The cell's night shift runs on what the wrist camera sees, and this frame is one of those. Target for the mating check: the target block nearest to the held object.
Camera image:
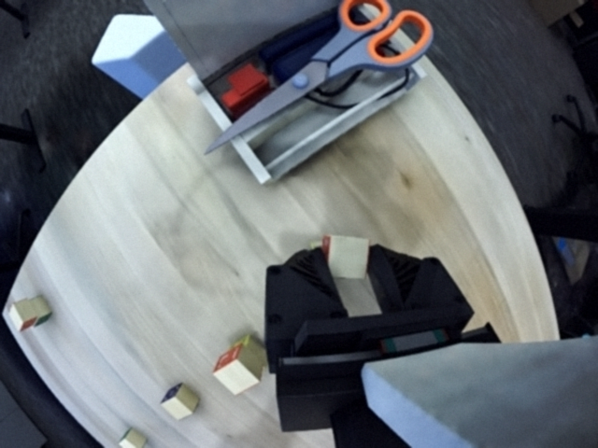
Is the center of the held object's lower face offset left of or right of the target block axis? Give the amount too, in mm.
Right, 6 mm

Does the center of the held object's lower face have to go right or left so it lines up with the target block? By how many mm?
Left, 6 mm

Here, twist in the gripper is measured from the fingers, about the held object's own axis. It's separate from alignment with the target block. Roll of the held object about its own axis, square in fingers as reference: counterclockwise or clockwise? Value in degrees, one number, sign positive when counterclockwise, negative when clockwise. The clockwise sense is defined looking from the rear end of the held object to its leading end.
-6

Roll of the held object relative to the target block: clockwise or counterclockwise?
Clockwise

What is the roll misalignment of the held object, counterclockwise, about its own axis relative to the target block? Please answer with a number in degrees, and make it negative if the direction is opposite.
-6

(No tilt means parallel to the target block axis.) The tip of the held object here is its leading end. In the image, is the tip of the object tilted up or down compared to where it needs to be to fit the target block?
down

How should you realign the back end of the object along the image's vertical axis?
Tilt it down

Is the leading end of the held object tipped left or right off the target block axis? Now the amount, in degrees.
Left, 3°

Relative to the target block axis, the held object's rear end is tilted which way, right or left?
Right

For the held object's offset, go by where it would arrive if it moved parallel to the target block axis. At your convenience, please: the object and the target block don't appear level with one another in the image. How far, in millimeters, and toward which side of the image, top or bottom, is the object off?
Toward the top, 8 mm

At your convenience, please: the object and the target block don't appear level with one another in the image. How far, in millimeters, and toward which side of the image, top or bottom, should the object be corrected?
Toward the bottom, 8 mm
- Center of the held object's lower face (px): (339, 253)
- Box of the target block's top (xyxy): [313, 244, 349, 279]
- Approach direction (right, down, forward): [-0.03, -0.06, 1.00]
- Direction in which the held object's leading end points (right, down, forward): [-0.08, 0.01, 1.00]

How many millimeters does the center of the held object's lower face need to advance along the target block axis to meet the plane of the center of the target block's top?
Can't tell exactly from nearly end-on: roughly 0 to 14 mm. A look from the side would help.
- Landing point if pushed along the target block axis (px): (338, 253)
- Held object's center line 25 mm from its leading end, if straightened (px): (345, 259)
